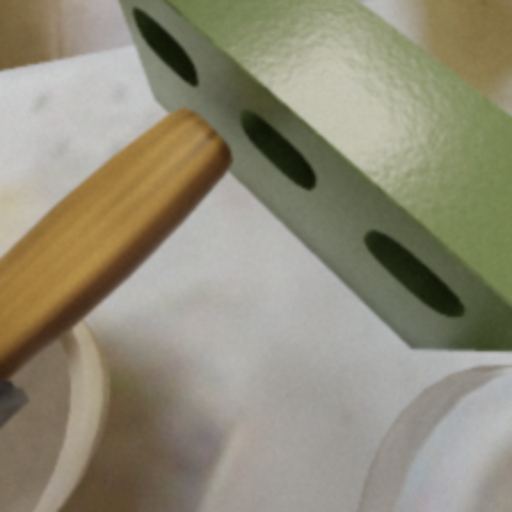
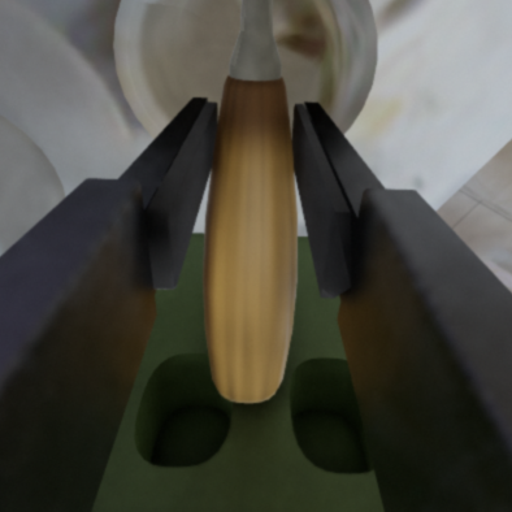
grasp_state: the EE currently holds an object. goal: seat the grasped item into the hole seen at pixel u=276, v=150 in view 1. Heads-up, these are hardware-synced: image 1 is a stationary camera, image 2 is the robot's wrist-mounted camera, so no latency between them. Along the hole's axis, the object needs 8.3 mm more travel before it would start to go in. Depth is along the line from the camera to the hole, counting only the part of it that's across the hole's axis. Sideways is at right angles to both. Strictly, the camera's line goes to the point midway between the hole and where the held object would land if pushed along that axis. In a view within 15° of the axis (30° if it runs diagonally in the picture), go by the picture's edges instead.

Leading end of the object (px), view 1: x=211, y=131
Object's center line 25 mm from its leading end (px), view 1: x=149, y=189
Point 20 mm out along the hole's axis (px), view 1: x=228, y=197
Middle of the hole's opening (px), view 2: x=186, y=402
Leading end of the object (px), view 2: x=247, y=368
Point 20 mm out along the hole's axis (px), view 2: x=182, y=366
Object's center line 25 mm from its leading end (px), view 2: x=249, y=314
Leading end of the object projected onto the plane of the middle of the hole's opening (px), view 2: x=247, y=382
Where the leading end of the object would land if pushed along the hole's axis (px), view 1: x=230, y=114
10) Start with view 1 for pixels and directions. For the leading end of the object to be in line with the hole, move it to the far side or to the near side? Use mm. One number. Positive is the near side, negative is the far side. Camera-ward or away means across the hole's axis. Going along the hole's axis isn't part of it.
11
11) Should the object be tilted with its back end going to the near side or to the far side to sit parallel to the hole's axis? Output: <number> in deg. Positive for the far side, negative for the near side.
-4.3
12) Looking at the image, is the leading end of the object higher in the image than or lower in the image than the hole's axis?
Higher
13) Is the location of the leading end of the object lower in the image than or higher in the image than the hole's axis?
Higher
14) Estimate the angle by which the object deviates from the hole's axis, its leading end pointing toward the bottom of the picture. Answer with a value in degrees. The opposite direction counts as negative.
-1.2
